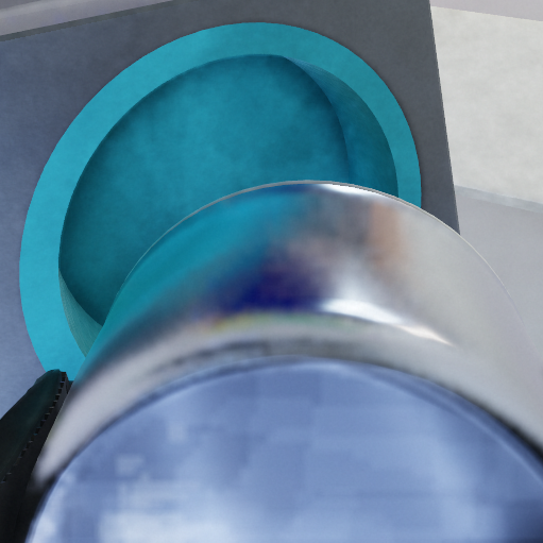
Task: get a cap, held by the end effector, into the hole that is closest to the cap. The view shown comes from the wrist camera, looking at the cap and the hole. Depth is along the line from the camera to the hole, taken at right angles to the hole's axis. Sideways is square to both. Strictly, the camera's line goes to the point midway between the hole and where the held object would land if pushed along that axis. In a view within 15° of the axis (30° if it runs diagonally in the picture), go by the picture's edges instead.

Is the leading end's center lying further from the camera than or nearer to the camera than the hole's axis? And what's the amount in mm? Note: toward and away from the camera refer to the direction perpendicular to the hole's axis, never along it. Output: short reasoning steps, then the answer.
Leading end at (312, 385), hole at (249, 233)
Gap along the axis ≈ 27.3 mm
Pushed straight in, it lands at (250, 300)
Its miss has a component of 49.3 px further from the camera
Scale that way ≈ 4.22 px/mm
Offset = 49.3 / 4.22 = 11.7 mm
So: 11.7 mm further
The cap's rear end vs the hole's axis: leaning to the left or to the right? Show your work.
Leading end at (312, 385)
20 mm back along its center line: (313, 495)
If it were straight, that would be at (382, 481)
The difference has a component of 64.7 px to the left
At about 8.37 px/mm, that's 64.7 / 8.37 = 7.7 mm
Its rear end leans asin(7.7 / 20) = 23° that way, so its leading end points to the right
So: left
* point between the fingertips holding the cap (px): (313, 400)
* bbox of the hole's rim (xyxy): [58, 54, 398, 414]
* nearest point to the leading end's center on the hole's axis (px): (311, 301)
